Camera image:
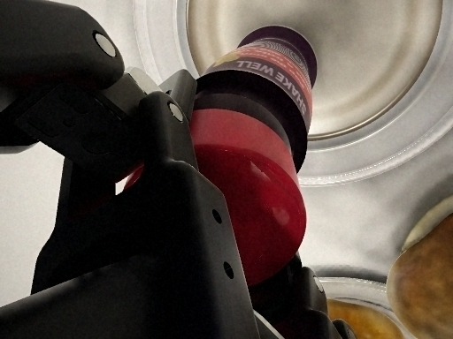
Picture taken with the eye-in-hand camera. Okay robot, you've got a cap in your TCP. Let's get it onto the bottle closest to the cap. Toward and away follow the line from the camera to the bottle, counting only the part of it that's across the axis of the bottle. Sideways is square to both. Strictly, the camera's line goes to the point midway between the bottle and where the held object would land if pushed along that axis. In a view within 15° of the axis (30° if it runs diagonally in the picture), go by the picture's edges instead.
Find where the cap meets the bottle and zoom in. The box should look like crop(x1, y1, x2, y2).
crop(130, 50, 360, 280)
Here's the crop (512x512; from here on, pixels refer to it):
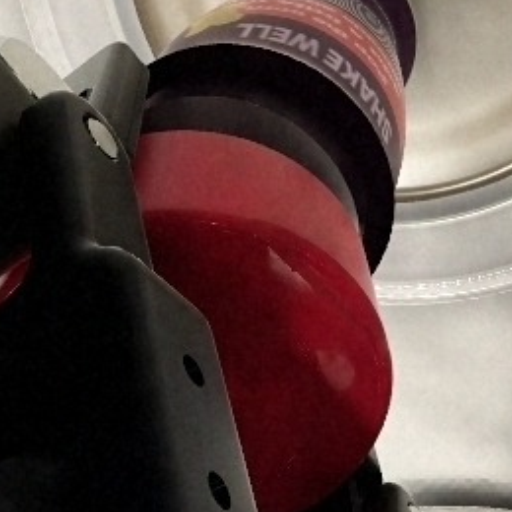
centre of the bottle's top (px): (216,233)
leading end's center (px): (188,297)
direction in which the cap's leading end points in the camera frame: [0.01, -0.52, 0.85]
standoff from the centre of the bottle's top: 12.5 mm
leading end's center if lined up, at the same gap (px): (194,275)
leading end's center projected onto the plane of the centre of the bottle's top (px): (211,253)
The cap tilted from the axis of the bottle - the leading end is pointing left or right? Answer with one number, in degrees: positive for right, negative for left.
-13
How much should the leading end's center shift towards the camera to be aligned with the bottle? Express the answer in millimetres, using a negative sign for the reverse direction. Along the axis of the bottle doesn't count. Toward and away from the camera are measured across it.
+3.7
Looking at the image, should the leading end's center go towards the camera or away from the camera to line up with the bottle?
towards
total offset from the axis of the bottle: 3.8 mm
